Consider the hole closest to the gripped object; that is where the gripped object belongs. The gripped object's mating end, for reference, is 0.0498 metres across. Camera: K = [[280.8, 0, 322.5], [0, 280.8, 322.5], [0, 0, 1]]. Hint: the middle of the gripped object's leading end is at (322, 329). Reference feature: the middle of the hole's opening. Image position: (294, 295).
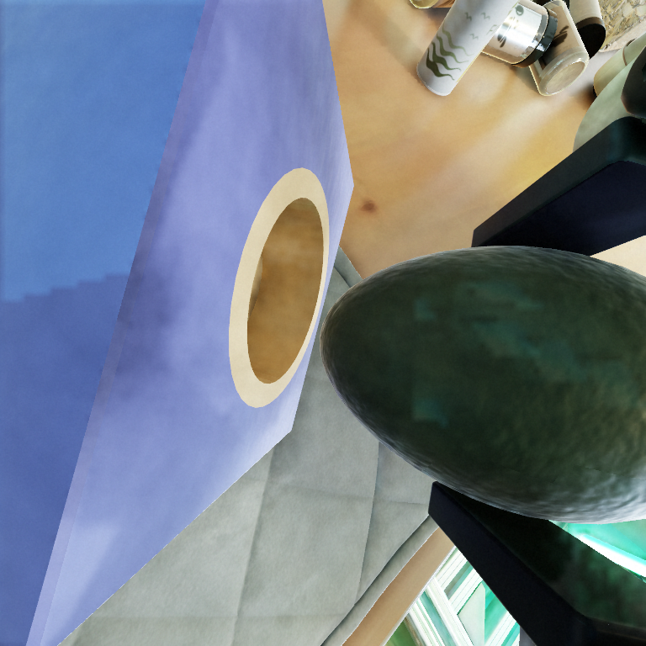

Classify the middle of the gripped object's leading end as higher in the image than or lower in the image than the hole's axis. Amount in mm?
8 mm lower
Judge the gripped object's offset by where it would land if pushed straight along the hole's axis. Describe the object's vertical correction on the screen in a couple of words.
Move it up
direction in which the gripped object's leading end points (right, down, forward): [-0.95, -0.22, 0.20]
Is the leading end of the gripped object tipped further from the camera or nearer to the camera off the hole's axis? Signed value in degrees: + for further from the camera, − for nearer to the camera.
-0.8
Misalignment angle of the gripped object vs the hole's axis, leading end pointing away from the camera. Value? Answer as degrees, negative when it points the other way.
-0.8
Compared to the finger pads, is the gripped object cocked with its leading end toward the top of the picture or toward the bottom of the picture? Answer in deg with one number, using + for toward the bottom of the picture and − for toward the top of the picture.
-1.2
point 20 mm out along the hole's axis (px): (364, 311)
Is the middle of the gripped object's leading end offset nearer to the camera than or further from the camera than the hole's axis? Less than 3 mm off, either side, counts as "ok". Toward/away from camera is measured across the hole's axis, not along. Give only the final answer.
ok
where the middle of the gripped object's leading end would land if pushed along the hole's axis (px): (289, 321)
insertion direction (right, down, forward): [-0.95, -0.23, 0.22]
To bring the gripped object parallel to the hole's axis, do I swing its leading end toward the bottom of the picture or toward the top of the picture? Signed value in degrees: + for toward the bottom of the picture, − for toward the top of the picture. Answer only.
-1.1
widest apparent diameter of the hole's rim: 189 px
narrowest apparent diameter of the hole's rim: 66 px
